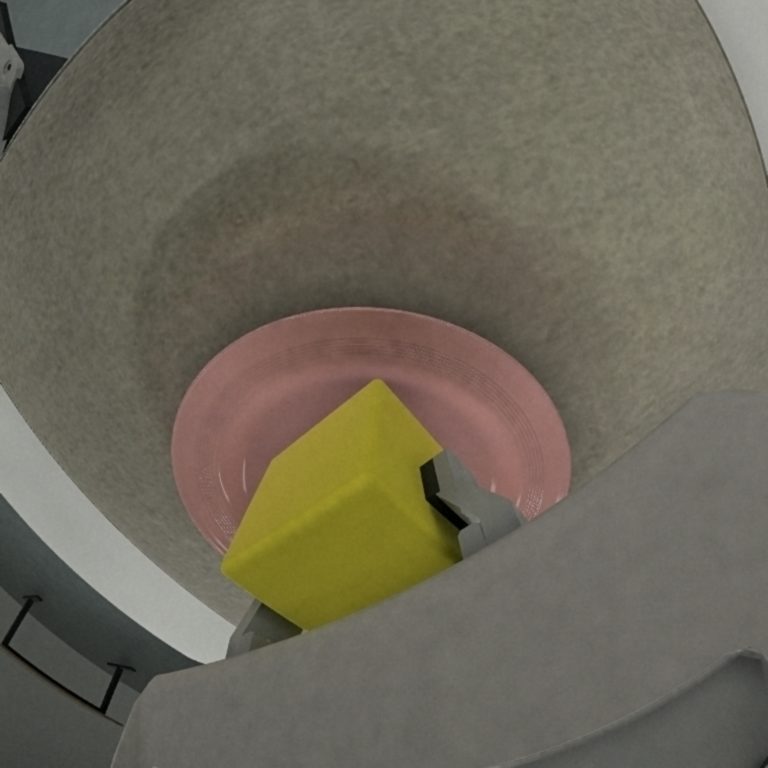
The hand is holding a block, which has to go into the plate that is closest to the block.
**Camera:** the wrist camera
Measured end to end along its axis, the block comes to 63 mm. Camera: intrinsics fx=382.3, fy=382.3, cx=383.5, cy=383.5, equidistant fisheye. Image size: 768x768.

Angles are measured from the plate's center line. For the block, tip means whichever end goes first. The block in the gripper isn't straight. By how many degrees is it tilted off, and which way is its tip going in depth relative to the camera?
6°, tip away from the camera
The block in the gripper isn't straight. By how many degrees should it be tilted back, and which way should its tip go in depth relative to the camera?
6°, tip toward the camera
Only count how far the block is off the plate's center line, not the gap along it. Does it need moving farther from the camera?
Yes.
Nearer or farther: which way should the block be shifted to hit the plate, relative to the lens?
Farther
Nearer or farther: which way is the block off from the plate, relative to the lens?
Nearer
